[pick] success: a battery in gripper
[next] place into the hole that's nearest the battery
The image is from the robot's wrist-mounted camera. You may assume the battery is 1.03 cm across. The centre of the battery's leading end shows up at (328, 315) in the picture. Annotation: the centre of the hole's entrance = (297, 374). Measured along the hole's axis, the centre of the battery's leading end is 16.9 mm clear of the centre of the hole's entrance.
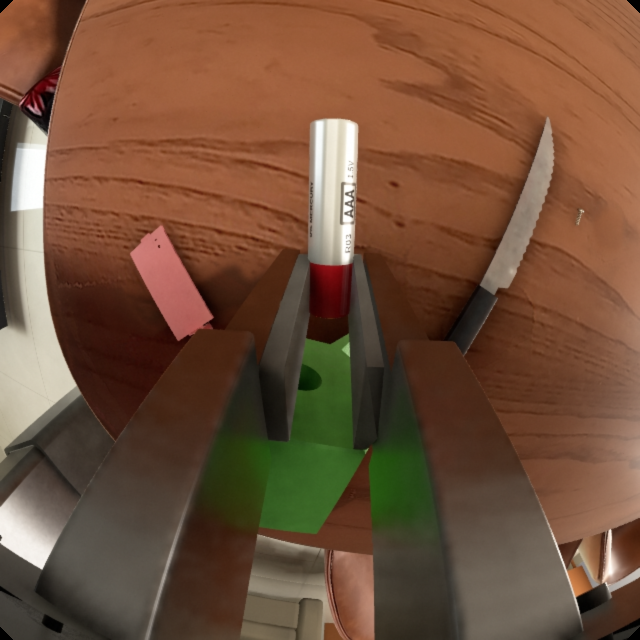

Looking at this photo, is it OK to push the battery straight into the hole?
Not yet. Tilt the battery's rear end 15.5 deg right and 4.8 deg farther from the camera, pivoting on its leading end. Move the battery 2.8 mm left and 2.6 mm closer to the camera. Then push it straight in.

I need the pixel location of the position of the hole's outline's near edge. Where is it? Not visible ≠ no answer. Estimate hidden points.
(292, 388)

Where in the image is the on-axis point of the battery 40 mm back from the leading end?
(333, 142)

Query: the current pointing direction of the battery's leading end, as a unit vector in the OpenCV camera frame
[-0.02, 0.92, 0.40]

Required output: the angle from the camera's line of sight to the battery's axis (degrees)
67.6 deg

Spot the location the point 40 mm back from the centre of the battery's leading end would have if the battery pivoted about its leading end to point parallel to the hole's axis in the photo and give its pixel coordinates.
(382, 153)

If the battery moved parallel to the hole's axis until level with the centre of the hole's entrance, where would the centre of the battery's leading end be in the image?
(309, 373)

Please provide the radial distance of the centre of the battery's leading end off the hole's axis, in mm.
3.8 mm
